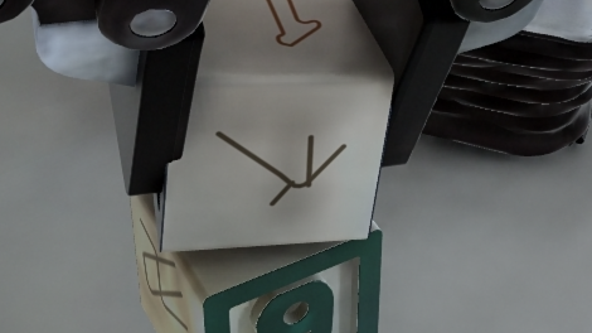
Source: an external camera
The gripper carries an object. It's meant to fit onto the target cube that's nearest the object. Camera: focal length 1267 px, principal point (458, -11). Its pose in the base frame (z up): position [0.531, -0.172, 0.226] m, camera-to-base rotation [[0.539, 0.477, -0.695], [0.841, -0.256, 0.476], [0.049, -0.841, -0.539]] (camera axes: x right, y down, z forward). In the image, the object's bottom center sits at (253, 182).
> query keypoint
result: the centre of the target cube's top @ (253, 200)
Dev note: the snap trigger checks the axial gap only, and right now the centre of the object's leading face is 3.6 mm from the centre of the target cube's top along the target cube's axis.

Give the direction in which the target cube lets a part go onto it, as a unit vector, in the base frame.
[0.00, 0.00, -1.00]
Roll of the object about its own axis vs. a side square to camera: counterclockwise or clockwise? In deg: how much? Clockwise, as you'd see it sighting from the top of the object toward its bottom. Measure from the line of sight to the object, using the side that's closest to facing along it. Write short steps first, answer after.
Across its bottom, its midline runs from (152, 187) to (349, 177)
Square to the camera, that would run from (152, 176) to (351, 189)
So it's rolled about 10° counterclockwise
Final answer: Counterclockwise, 10°
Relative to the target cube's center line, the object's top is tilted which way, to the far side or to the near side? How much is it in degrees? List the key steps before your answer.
If it were straight, the object would be seen about 49° from end-on
It's seen about 51° from end-on
Its top leans 51 - 49 = 2° to the far side, so its bottom points to the near side
Final answer: Far side, 2°
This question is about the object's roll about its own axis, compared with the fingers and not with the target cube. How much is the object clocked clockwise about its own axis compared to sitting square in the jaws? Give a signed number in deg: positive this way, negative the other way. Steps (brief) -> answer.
Across its bottom, its midline runs from (152, 187) to (349, 177)
Square in the fingers, that would run from (153, 195) to (347, 171)
So it's rolled about 6° clockwise
Final answer: 6
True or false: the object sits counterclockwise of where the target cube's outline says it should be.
False.
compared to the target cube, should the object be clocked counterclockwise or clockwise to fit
counterclockwise
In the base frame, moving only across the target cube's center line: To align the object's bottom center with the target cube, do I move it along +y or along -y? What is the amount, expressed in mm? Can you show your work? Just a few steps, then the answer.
Move right ≈ -0.2 mm, along [0.39, 0.92, 0.00]
Move to the far side ≈ -0.1 mm, along [-0.92, 0.39, 0.00]
y: -0.2 × 0.92 + -0.1 × 0.39 = -0.2 mm
Final answer: -y, 0.2 mm
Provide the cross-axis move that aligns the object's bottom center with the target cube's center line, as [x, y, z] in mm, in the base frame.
[0.1, -0.2, 0.0]
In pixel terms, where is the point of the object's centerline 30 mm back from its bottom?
(267, 18)
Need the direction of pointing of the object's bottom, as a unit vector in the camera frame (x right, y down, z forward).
[-0.15, 0.86, 0.49]
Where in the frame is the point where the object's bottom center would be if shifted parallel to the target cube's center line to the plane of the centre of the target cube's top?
(254, 200)
